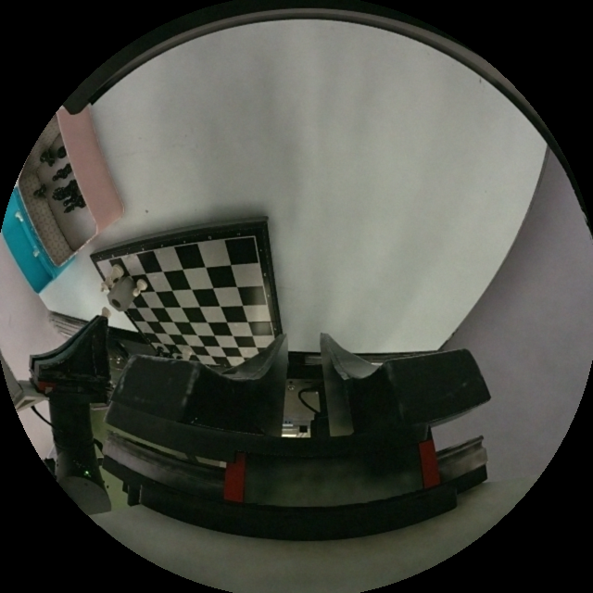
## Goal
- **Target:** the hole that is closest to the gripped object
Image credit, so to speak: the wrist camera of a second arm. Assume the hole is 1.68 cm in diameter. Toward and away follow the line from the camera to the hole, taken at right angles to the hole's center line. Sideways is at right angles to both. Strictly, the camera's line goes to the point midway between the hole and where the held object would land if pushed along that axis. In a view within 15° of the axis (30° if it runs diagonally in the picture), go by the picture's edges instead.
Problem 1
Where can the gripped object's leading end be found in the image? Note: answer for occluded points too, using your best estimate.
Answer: (107, 311)
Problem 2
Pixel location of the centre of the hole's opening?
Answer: (116, 303)
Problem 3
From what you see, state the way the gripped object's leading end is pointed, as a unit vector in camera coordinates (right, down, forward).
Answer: [0.12, -0.63, 0.77]
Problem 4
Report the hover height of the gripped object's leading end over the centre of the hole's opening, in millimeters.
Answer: 18 mm
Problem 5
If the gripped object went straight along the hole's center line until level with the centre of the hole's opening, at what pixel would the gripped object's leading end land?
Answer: (114, 301)
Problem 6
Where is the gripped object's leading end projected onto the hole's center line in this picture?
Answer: (109, 313)
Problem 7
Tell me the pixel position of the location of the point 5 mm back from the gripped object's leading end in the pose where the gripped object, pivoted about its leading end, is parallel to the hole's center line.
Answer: (105, 313)
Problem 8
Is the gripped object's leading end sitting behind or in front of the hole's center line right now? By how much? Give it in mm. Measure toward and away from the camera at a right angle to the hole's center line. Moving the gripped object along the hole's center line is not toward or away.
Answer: Hard to tell from this view: probably between 11 mm in front and 2 mm behind. I'd look again from closer, or from another side.
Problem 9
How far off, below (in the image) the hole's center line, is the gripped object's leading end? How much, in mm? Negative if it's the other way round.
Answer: -4
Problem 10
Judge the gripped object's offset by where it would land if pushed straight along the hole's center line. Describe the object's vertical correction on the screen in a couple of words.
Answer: Move it down
